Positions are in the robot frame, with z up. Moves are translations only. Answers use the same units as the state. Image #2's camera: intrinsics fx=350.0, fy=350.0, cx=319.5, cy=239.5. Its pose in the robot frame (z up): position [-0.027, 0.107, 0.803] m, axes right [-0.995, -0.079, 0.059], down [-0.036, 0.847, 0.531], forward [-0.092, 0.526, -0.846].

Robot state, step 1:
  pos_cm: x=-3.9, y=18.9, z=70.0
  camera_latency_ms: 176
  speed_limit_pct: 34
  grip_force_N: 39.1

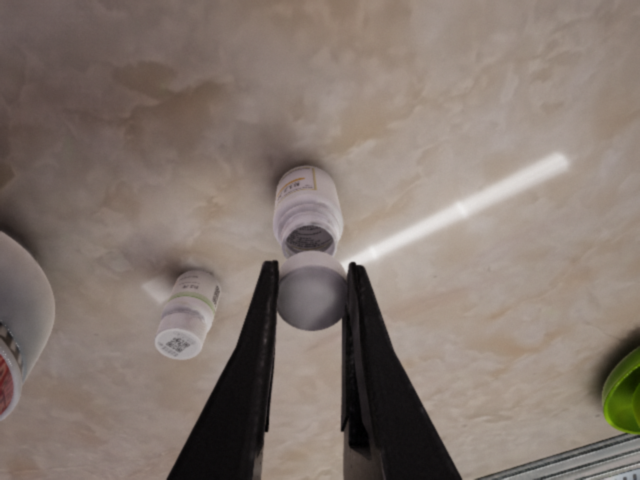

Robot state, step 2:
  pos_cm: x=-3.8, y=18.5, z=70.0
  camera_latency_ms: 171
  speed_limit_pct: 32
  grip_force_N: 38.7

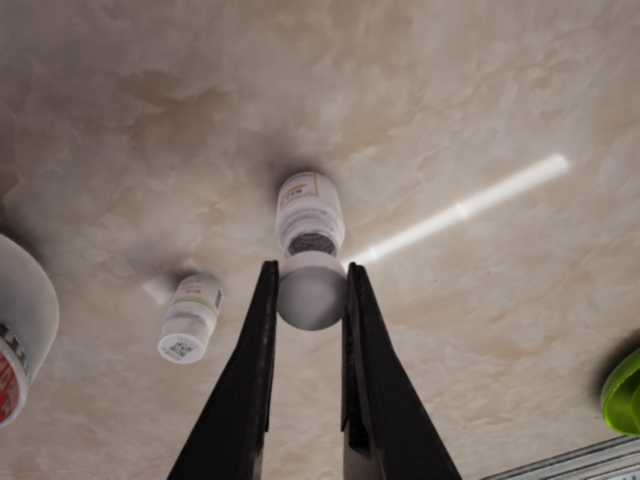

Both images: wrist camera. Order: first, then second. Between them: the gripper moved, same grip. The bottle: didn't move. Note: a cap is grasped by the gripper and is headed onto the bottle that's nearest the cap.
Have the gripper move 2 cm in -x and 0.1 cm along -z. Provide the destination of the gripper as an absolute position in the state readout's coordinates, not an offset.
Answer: x=-5.8, y=18.5, z=69.9
